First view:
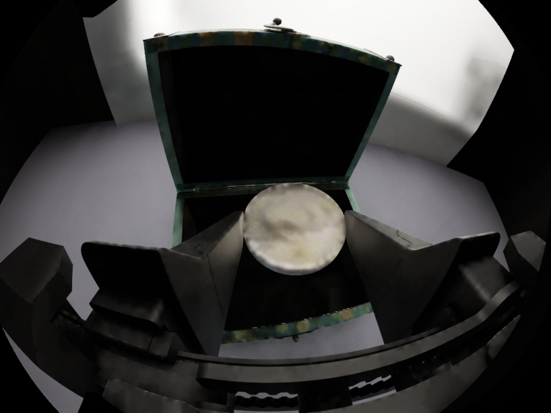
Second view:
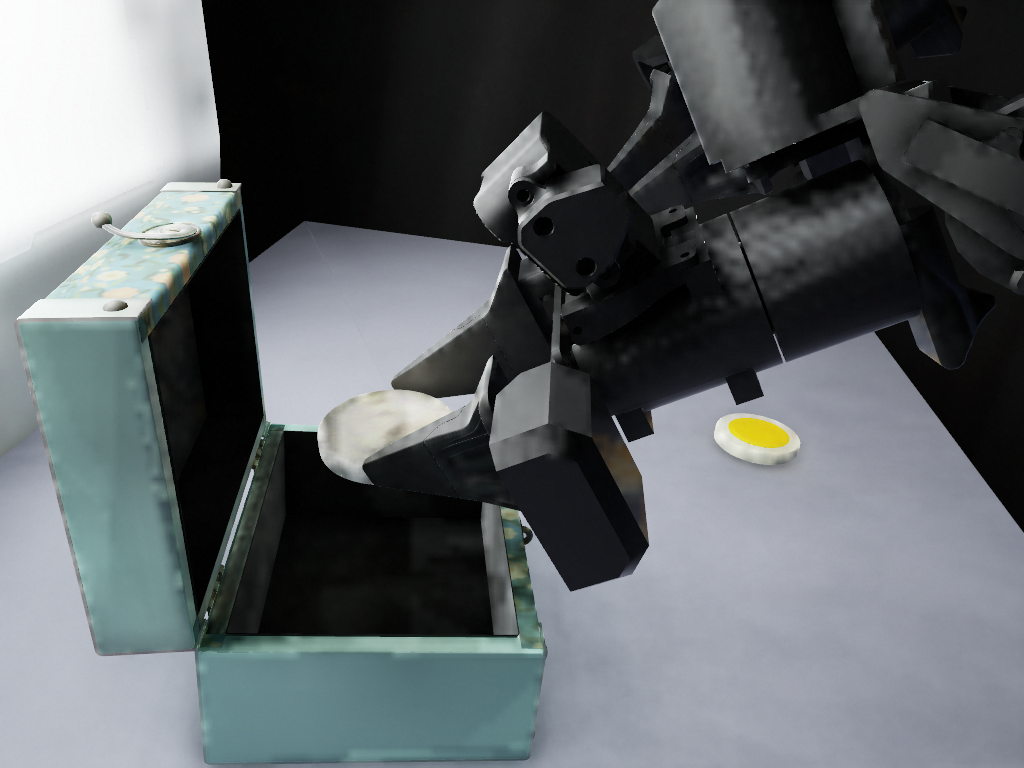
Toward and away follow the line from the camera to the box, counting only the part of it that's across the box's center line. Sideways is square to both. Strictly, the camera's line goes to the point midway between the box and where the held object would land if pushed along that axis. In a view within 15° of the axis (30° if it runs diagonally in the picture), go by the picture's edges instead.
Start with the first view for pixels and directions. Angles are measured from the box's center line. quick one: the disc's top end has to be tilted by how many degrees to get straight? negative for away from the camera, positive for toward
+2°
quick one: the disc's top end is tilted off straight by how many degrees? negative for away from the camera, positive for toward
-2°
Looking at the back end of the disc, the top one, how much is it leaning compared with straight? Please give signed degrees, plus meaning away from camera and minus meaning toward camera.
+2°
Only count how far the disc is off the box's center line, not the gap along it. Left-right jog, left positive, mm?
2 mm
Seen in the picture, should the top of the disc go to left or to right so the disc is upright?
right
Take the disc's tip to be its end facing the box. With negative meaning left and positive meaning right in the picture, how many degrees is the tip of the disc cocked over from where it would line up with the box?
8°
